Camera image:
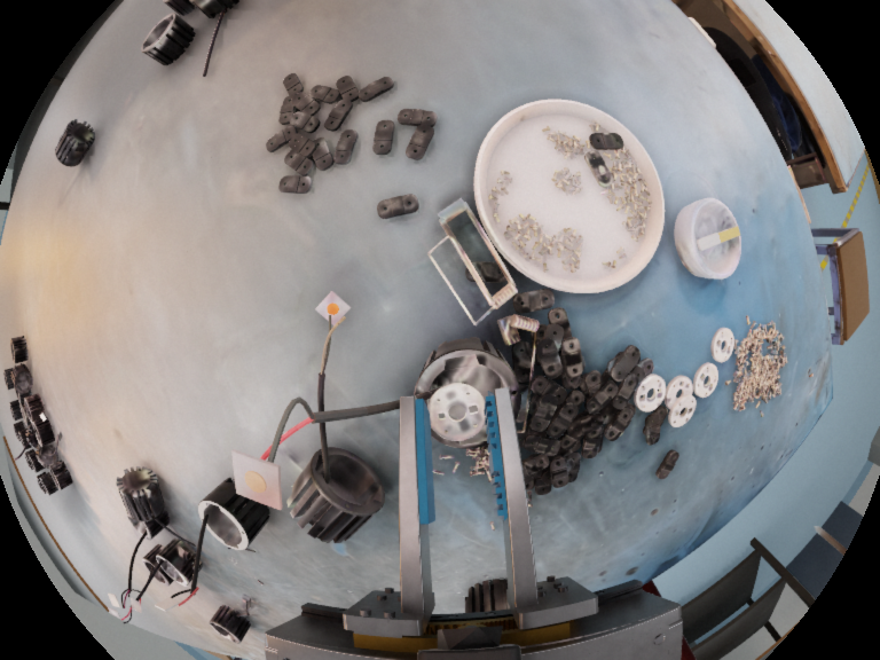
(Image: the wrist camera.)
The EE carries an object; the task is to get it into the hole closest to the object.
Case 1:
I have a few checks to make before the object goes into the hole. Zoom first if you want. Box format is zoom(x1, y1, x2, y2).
zoom(390, 320, 570, 500)
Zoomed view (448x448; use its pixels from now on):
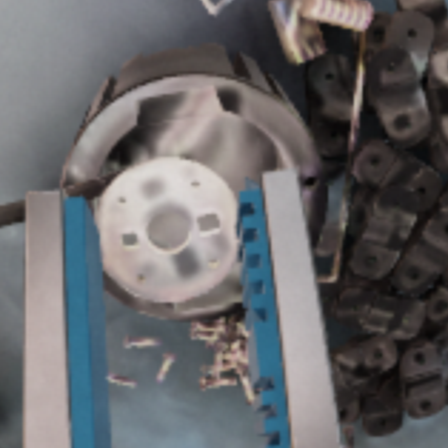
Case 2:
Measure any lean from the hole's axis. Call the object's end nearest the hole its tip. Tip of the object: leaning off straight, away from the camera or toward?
Away
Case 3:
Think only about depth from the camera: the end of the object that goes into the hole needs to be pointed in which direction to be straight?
Toward the camera
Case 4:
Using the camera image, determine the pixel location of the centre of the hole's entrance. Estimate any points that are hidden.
(194, 205)
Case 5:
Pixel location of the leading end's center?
(168, 229)
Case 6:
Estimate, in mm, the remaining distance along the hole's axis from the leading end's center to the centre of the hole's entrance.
10.9 mm
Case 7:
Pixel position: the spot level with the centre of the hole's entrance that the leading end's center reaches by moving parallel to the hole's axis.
(168, 207)
